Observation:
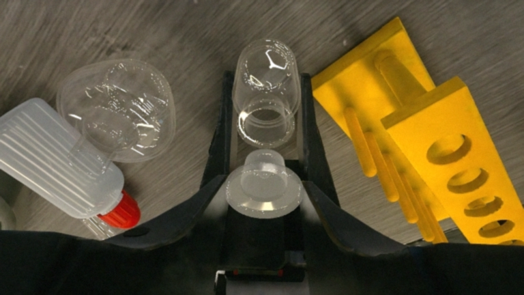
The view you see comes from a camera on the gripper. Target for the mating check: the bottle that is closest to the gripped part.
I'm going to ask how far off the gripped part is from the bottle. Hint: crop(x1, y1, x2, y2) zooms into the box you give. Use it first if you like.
crop(170, 80, 330, 240)
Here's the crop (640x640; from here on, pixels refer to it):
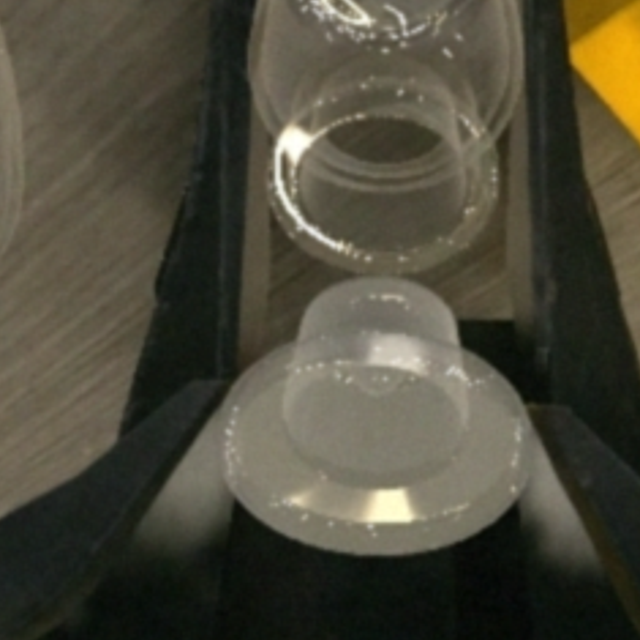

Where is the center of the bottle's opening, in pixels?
x=382, y=189

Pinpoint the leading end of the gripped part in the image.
x=378, y=335

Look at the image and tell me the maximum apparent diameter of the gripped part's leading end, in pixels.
158 px

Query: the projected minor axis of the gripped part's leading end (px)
115 px

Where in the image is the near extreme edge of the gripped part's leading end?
x=380, y=274

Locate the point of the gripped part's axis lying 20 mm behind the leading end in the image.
x=374, y=447

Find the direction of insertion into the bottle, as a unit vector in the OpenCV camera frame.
[0.02, -0.65, 0.76]

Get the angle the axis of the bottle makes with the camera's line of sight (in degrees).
37°

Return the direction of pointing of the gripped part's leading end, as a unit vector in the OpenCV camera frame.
[0.04, -0.64, 0.77]

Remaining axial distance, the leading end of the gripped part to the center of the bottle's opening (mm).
17.7 mm

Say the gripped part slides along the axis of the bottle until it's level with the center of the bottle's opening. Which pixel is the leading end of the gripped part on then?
x=380, y=251

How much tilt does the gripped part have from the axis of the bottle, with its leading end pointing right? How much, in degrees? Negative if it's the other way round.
1

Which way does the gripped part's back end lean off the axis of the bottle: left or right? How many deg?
Left, 1°

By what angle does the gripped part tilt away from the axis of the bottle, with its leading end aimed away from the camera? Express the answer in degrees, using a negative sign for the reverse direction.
1

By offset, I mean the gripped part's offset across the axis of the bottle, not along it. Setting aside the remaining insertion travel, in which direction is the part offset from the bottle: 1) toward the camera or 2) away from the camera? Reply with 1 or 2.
2

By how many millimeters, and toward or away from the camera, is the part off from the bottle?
11.3 mm away from the camera.

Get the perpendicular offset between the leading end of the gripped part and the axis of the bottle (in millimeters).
11.3 mm
